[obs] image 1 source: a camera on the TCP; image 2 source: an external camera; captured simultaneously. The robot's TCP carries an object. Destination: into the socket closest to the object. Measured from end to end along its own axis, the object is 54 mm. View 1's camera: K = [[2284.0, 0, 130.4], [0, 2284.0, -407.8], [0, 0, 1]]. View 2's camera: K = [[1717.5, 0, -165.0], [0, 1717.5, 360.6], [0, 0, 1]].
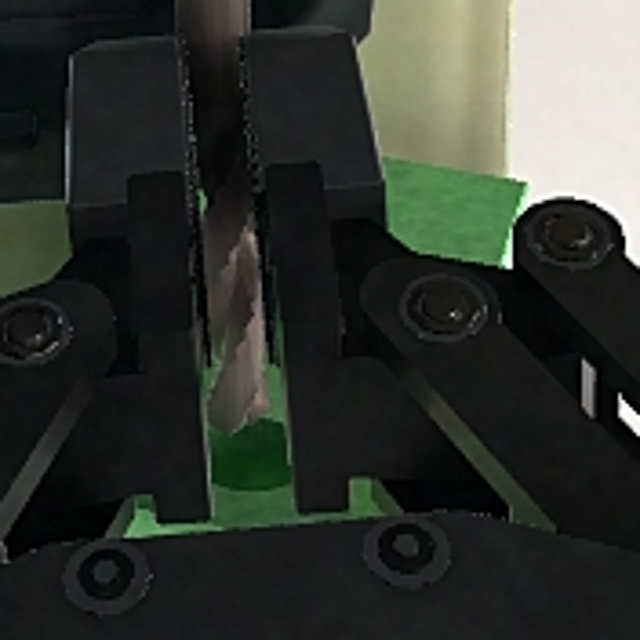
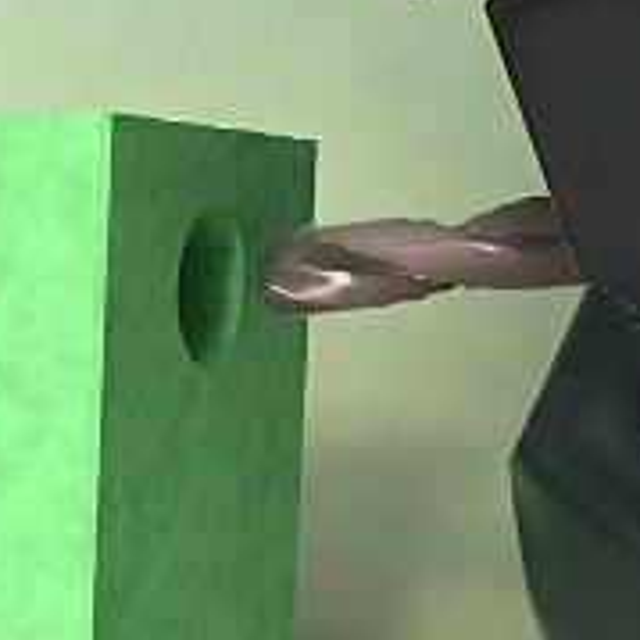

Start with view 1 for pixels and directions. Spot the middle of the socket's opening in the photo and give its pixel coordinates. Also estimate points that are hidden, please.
[247, 452]

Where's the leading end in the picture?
[239, 426]

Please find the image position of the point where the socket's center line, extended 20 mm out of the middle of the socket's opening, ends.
[258, 229]

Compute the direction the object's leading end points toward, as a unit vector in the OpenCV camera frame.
[0.07, 0.93, 0.36]

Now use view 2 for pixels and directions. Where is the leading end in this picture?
[253, 280]

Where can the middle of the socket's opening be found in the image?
[212, 285]

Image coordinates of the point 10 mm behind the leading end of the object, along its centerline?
[410, 259]

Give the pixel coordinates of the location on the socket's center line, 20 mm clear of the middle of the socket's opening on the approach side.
[533, 300]

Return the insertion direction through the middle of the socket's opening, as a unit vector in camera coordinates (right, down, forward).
[-0.81, -0.07, 0.59]

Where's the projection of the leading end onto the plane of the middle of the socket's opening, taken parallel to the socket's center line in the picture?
[216, 278]

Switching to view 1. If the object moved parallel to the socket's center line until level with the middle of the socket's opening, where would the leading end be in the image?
[238, 454]

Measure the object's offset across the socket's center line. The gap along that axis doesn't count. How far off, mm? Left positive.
1 mm

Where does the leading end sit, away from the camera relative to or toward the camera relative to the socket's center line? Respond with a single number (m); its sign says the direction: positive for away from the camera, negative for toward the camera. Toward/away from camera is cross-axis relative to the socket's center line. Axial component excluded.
0.000

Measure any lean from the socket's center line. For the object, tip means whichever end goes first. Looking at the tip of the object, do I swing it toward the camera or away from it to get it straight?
Toward

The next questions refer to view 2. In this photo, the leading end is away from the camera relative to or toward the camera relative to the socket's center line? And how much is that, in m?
0.001 m away

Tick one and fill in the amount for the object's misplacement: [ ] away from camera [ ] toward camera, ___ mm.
Away from camera, 1 mm
